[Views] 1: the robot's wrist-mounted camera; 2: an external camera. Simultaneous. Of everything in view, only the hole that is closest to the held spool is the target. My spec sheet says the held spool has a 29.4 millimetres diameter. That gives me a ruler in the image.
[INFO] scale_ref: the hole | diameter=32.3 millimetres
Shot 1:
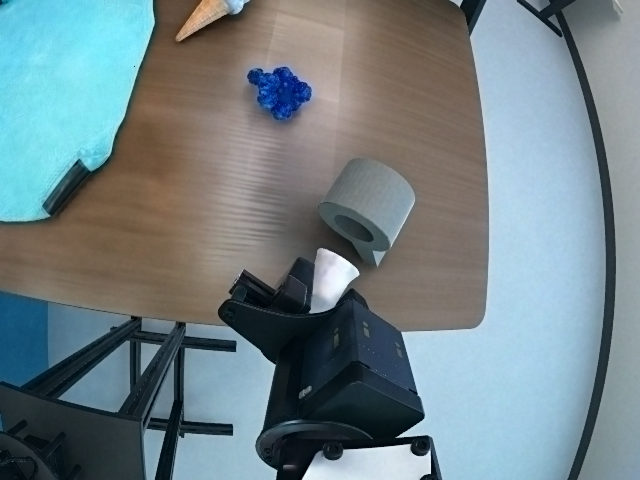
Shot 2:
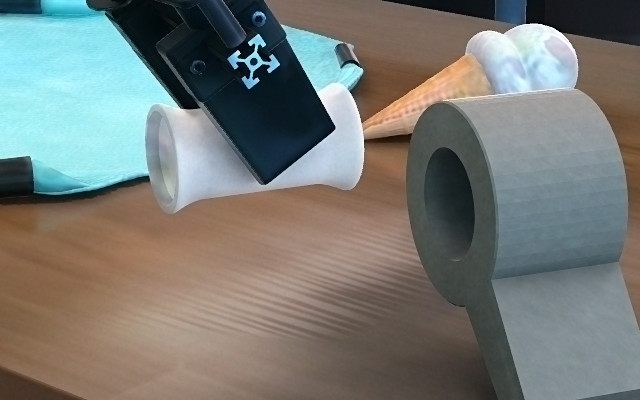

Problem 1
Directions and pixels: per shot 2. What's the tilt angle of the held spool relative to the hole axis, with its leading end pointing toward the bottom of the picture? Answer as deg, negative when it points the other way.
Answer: -1
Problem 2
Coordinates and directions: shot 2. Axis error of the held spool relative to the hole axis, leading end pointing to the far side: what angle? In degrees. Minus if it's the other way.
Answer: -1
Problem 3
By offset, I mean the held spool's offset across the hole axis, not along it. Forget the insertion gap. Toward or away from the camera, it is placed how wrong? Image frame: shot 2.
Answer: Too much toward the camera
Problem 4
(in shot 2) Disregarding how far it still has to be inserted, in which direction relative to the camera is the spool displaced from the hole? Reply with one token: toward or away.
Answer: toward
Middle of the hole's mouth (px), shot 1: (353, 228)
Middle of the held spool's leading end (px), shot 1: (338, 261)
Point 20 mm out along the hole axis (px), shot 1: (339, 252)
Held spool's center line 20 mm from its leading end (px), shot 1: (321, 289)
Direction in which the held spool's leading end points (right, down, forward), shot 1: [0.53, -0.82, 0.24]
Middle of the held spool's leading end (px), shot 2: (343, 136)
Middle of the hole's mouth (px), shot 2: (448, 204)
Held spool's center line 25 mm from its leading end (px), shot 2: (257, 146)
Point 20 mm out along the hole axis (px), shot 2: (383, 212)
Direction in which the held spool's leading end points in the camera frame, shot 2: [0.93, -0.13, 0.35]
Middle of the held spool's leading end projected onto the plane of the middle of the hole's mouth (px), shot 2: (445, 125)
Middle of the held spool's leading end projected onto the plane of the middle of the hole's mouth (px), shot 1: (363, 221)
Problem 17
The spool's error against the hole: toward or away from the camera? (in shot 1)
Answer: Toward
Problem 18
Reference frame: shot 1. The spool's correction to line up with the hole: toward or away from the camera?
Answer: Away
